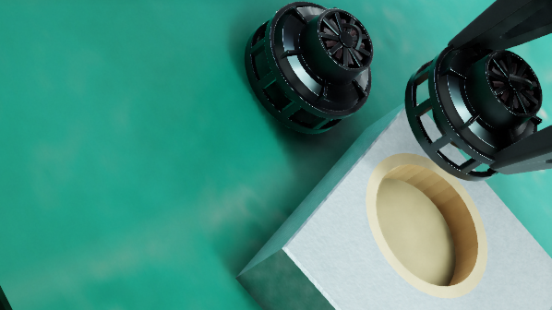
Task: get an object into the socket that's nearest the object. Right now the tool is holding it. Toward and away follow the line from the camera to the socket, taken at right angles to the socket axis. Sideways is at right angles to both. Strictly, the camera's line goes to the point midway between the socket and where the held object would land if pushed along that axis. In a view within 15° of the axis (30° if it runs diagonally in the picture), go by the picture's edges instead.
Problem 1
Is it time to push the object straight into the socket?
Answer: No. Shift the object 21 mm toward the bottom of the picture and 11 mm to the near side. Then push it straight in.
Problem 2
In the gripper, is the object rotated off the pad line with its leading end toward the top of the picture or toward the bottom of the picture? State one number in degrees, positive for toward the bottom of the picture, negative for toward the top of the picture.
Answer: 1.2
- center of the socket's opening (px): [427, 224]
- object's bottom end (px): [455, 122]
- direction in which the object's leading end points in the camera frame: [-0.57, 0.41, 0.71]
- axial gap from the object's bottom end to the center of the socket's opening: 21 mm
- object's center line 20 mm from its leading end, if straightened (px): [501, 92]
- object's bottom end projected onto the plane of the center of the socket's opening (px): [411, 151]
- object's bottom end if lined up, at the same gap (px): [473, 197]
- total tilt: 0.9°
